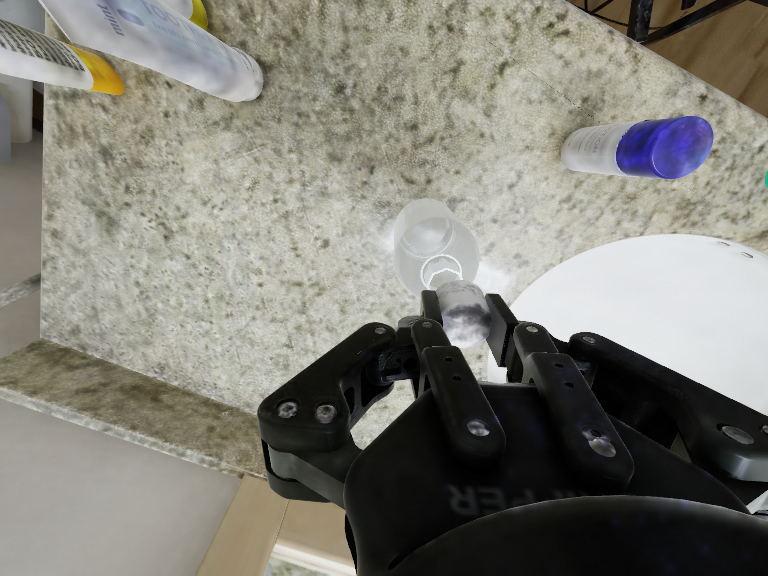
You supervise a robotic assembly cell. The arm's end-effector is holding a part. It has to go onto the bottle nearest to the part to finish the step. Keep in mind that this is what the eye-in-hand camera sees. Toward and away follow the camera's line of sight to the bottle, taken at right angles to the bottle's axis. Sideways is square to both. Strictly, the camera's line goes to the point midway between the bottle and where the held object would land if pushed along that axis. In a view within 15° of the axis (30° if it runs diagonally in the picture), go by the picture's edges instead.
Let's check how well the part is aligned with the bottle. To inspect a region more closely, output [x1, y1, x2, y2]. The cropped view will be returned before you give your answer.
[410, 240, 520, 350]
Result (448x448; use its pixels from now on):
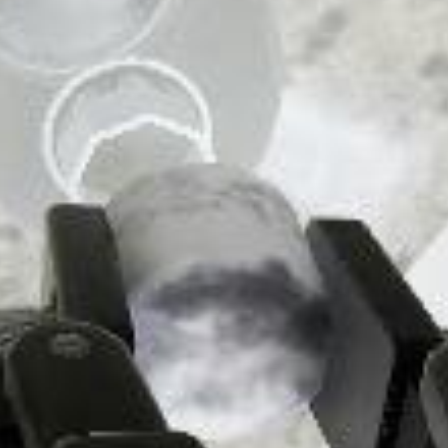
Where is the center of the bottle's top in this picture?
[145, 187]
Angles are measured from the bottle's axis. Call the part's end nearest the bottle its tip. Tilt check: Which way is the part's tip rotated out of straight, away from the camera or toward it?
The tip is rotated 9° toward the camera.
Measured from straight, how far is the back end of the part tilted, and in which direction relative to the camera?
9°, away from the camera
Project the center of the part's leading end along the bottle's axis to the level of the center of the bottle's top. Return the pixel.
[169, 196]
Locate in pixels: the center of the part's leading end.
[193, 254]
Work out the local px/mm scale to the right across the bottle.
6.9
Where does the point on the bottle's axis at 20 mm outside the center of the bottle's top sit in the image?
[165, 243]
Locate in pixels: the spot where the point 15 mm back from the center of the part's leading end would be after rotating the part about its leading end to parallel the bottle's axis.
[214, 306]
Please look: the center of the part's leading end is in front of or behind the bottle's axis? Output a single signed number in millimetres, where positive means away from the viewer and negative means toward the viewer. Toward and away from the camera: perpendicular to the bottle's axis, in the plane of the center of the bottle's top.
3
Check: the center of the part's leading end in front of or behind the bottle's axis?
behind
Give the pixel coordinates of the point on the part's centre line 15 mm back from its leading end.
[209, 323]
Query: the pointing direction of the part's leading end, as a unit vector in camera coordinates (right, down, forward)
[0.06, -0.53, 0.84]
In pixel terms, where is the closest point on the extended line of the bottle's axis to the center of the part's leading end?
[165, 244]
